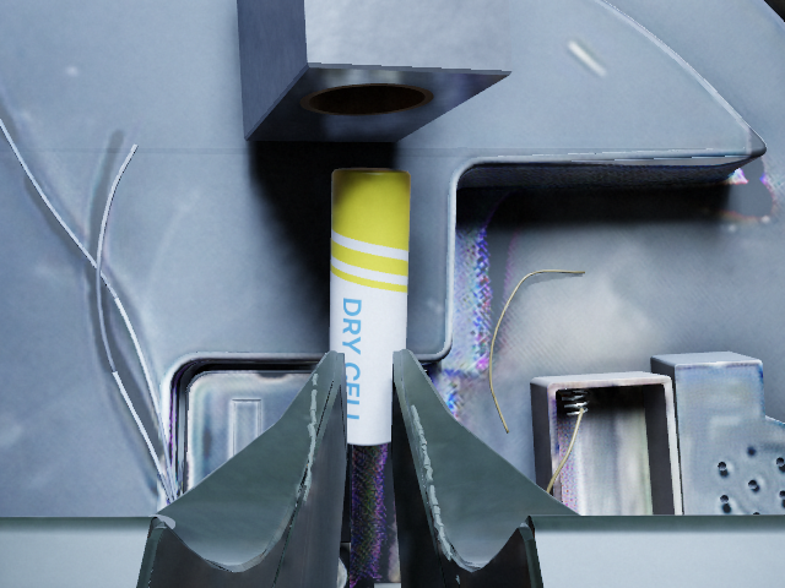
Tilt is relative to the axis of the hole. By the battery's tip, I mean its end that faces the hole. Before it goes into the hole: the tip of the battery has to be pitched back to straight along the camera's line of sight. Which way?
Away from the lens
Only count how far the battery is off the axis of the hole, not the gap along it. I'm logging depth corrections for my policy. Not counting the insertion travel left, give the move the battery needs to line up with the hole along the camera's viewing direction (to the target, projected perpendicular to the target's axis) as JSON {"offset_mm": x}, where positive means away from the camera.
{"offset_mm": -8.3}
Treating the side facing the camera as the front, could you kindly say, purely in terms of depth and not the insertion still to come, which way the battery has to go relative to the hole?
Toward the front
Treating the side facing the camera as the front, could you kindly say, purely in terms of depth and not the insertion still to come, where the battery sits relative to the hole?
Behind it
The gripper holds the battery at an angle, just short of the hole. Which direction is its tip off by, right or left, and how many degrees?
Right, 4 degrees
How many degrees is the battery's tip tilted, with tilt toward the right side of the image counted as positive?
4°
